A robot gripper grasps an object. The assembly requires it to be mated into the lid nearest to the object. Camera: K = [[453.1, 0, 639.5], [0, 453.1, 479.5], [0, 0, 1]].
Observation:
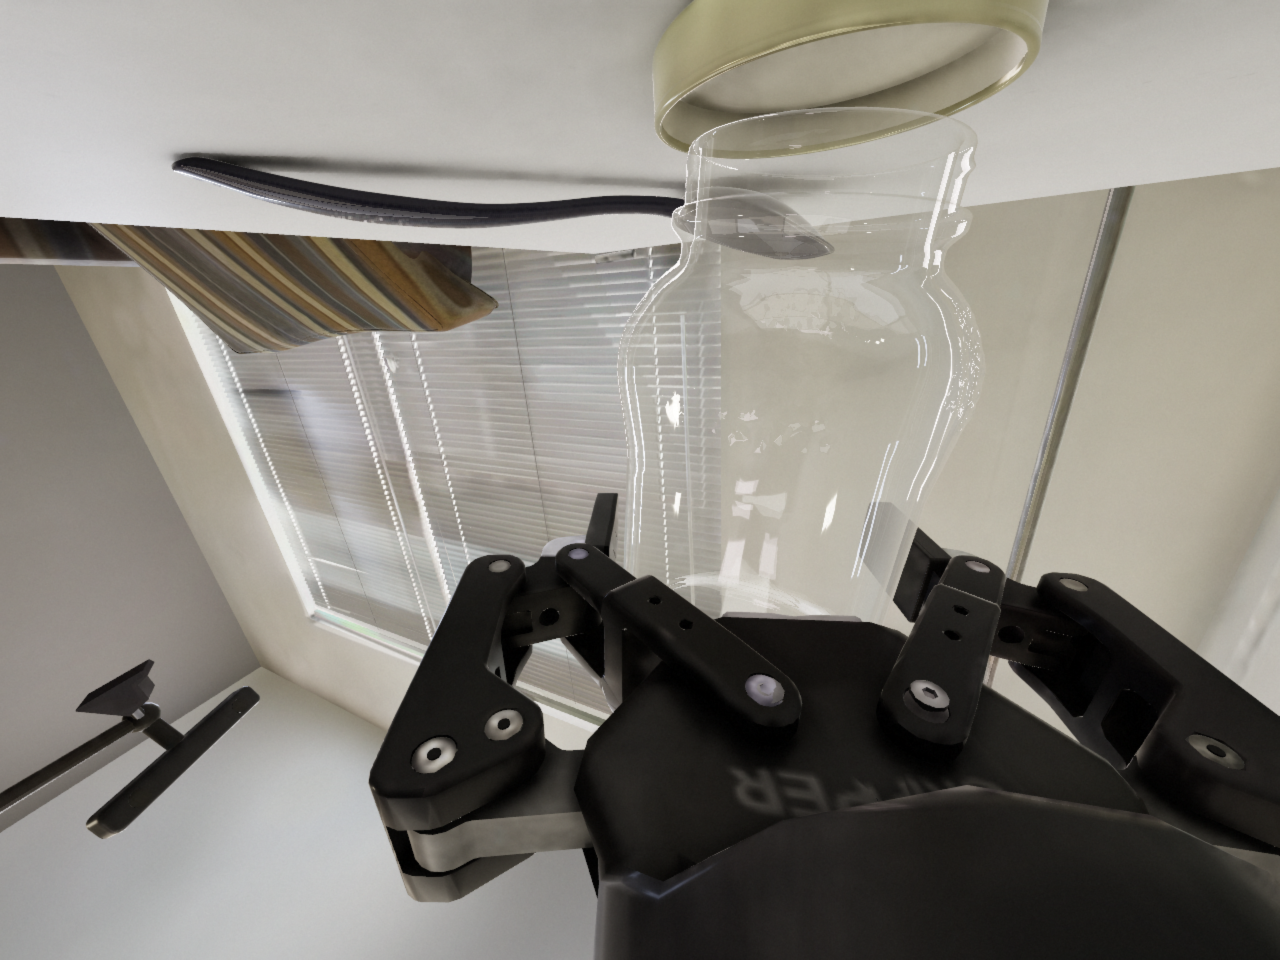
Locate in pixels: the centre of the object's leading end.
[821, 149]
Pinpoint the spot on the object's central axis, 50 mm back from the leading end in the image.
[782, 376]
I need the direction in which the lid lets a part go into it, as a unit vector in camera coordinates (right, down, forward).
[-0.07, -0.92, -0.38]
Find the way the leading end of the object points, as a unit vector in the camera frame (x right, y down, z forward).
[0.04, -0.91, -0.41]
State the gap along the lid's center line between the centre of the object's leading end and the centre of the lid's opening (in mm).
4.1 mm
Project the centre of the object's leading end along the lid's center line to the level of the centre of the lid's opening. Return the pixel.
[822, 127]
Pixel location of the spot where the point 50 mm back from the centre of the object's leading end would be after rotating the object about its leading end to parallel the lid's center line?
[806, 377]
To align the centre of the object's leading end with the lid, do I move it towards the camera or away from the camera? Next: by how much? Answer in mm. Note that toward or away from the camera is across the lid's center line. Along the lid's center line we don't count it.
Towards, 11.1 mm
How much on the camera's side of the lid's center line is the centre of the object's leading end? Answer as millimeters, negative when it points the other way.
-11.1
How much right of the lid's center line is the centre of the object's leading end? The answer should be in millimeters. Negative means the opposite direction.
0.5
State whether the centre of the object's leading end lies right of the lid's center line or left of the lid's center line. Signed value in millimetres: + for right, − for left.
0.5
